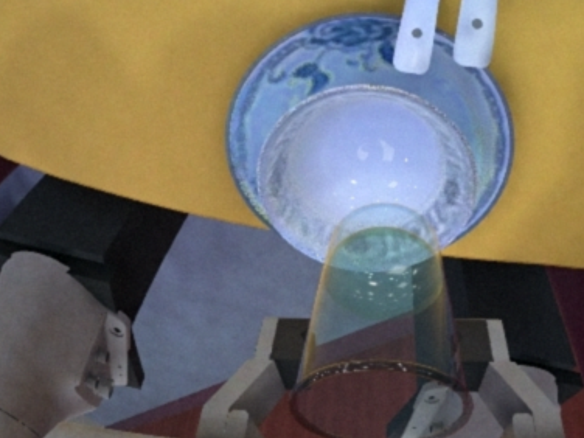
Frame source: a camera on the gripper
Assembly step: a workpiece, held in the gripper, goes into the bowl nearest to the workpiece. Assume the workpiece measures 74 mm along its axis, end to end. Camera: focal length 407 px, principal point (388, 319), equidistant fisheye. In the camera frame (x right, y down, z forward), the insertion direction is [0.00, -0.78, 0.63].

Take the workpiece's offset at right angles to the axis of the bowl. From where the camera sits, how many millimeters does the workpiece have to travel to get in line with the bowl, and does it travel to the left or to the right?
9.1 mm, to the left

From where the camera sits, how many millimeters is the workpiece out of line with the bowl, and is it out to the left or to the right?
9.1 mm, to the right

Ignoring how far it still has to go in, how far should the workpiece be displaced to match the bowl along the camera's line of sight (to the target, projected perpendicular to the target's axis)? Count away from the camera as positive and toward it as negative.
+11.5 mm

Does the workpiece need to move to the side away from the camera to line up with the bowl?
Yes

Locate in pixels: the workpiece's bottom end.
(384, 243)

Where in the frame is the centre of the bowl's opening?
(366, 192)

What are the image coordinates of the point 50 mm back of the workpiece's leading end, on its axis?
(381, 348)

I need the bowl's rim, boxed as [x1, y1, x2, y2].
[261, 90, 473, 269]

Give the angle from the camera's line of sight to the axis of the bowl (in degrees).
33 degrees

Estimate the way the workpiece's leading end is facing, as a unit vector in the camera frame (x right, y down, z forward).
[0.01, -0.77, 0.64]

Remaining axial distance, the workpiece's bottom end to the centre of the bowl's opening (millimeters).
53.4 mm

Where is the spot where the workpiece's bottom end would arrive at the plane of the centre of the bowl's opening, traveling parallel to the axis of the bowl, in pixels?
(385, 173)
